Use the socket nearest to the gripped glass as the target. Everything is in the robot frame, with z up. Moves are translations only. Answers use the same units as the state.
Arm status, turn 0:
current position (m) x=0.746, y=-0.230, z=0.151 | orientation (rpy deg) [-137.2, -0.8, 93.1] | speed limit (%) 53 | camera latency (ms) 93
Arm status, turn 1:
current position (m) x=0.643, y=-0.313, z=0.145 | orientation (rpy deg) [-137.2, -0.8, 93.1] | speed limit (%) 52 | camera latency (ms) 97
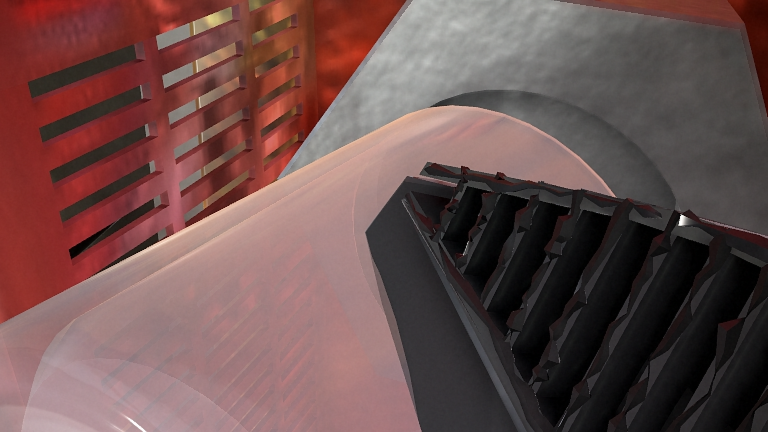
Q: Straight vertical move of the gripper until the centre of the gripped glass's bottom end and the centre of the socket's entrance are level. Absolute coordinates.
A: x=0.643, y=-0.313, z=0.128
